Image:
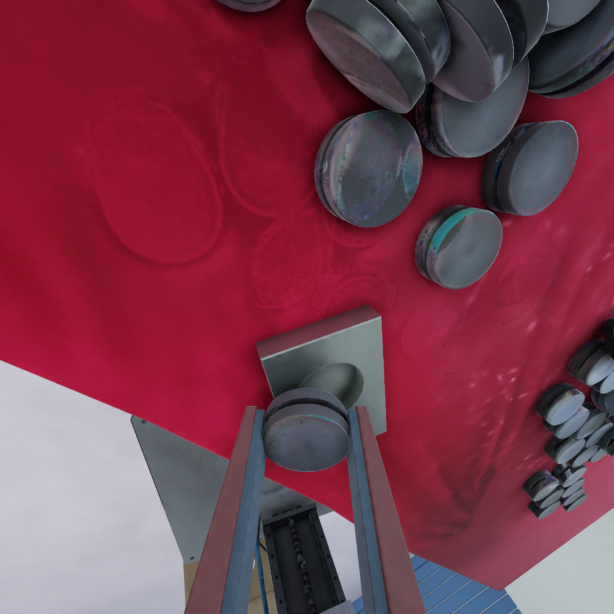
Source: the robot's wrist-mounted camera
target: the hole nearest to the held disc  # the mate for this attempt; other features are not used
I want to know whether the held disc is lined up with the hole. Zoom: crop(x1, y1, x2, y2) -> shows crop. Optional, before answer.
crop(180, 280, 410, 510)
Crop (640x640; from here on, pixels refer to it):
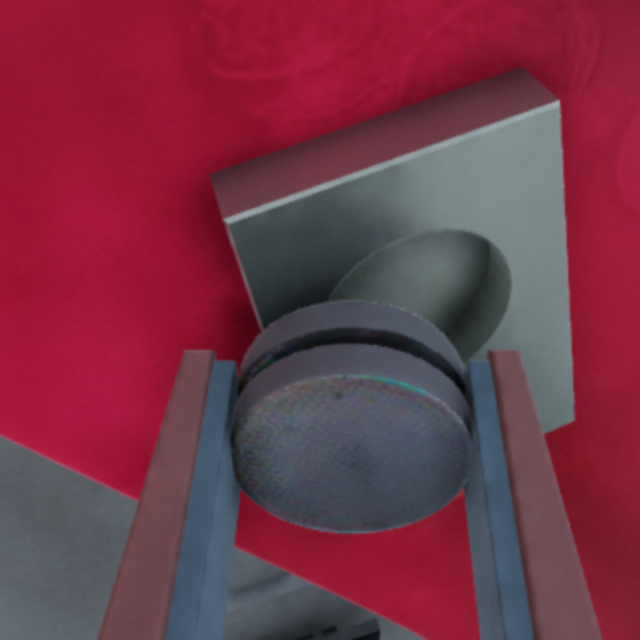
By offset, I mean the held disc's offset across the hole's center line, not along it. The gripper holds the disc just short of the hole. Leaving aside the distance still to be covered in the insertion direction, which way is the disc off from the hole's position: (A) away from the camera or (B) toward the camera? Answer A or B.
B
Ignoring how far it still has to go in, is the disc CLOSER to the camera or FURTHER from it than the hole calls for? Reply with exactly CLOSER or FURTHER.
CLOSER
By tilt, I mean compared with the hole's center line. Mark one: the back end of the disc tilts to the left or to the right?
left
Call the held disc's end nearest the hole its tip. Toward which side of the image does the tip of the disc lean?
Right
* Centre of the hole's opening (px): [417, 315]
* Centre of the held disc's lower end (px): [352, 381]
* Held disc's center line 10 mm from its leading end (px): [351, 441]
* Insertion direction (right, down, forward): [-0.32, -0.45, 0.84]
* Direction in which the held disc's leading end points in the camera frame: [0.01, -0.48, 0.88]
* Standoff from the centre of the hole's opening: 9.5 mm
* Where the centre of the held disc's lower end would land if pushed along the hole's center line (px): [332, 335]
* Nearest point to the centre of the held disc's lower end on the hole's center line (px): [441, 358]
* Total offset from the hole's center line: 14.3 mm
